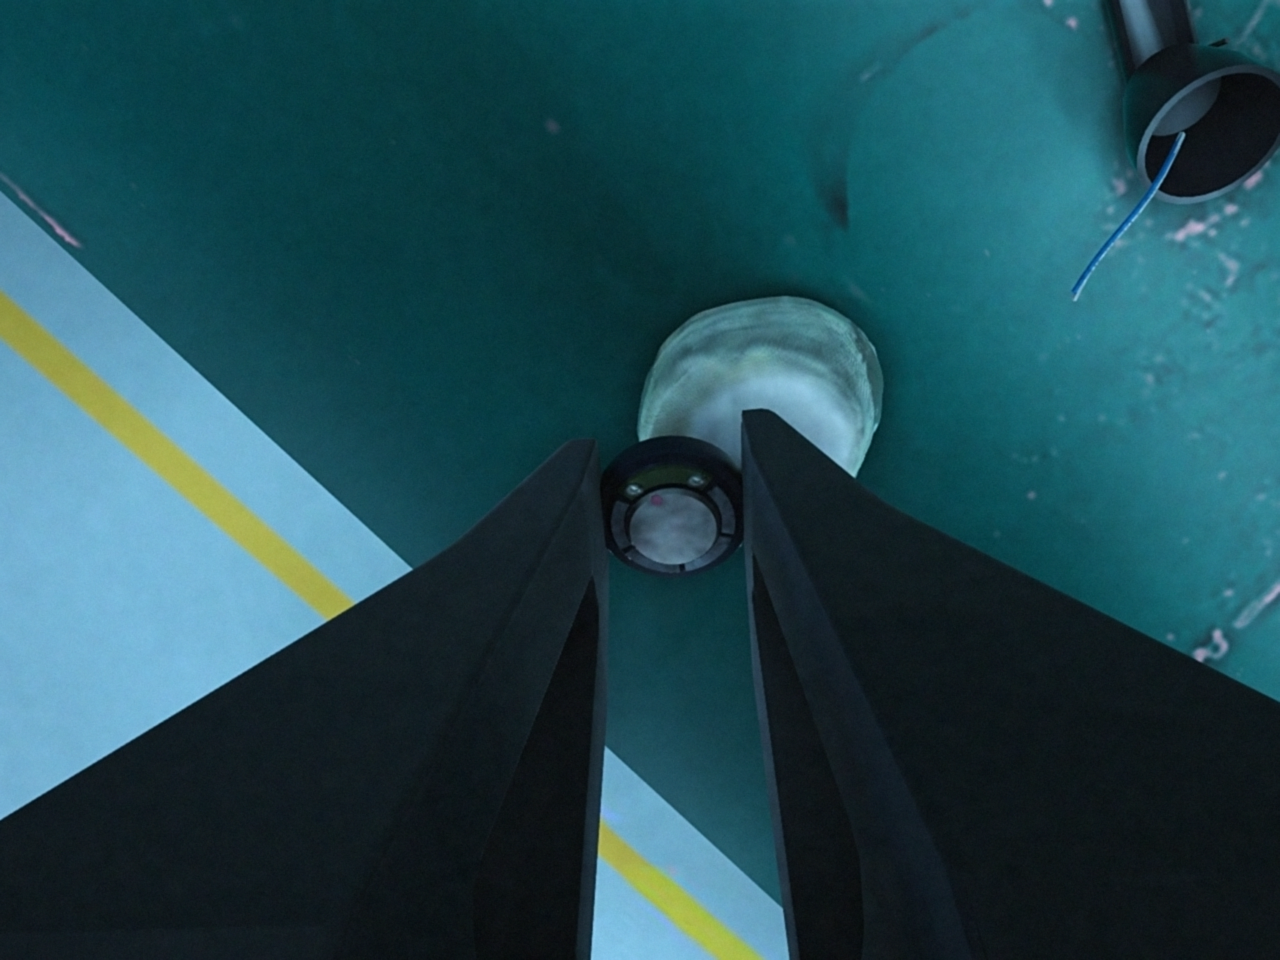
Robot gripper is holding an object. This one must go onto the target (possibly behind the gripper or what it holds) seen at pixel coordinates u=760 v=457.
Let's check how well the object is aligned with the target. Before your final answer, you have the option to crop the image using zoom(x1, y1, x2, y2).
zoom(430, 140, 1070, 780)
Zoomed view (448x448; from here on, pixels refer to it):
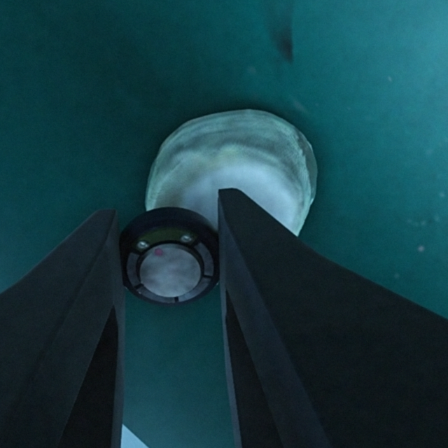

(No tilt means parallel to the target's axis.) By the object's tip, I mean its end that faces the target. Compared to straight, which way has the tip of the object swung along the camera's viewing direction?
Toward the camera

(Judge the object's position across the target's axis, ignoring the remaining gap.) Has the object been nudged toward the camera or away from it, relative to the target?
Away from it

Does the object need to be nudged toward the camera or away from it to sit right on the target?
Toward it

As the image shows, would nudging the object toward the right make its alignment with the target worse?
No

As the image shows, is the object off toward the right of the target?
No

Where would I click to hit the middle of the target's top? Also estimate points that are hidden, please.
(231, 222)

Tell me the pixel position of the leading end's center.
(169, 252)

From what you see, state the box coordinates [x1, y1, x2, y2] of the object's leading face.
[115, 205, 224, 296]

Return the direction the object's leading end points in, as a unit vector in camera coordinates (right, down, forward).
[0.02, -0.55, 0.83]

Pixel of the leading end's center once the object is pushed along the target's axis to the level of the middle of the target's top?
(170, 241)

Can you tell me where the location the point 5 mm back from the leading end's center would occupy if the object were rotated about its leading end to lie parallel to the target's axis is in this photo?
(169, 271)
